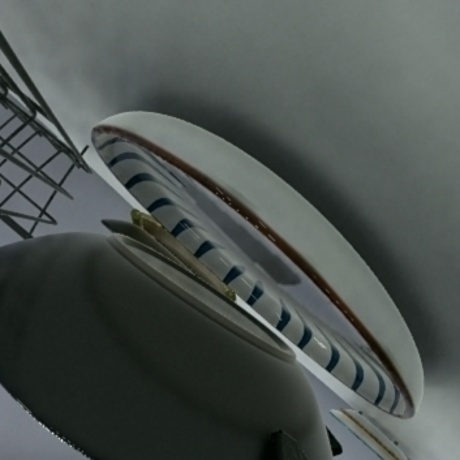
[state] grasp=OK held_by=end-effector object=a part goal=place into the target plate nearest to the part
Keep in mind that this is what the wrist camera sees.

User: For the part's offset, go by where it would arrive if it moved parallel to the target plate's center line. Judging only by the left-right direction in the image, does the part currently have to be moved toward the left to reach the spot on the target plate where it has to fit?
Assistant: No
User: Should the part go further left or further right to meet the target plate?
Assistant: right
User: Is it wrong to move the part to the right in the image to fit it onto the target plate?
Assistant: No
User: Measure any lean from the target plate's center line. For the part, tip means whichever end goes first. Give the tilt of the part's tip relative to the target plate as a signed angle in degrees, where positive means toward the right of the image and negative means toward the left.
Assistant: -7°
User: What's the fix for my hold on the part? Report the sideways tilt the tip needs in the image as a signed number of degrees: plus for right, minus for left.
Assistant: 7°
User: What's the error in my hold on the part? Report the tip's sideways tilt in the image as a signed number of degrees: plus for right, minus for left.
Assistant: -7°
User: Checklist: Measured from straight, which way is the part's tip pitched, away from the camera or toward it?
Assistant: The tip is pitched 6° toward the camera.
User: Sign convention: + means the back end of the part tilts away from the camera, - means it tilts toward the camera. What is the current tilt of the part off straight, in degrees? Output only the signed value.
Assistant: +6
